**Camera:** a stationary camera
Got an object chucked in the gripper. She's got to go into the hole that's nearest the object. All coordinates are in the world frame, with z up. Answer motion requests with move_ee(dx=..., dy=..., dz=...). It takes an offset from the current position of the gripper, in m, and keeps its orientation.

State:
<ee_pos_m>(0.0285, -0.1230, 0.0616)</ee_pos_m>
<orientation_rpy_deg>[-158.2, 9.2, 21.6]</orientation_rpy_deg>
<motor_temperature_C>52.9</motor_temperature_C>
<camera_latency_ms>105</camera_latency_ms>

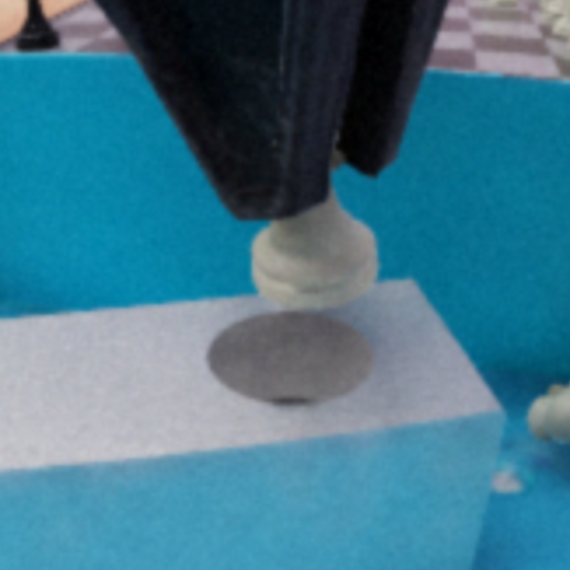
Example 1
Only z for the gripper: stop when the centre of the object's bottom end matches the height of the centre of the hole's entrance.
move_ee(dx=0.0000, dy=0.0000, dz=-0.0077)
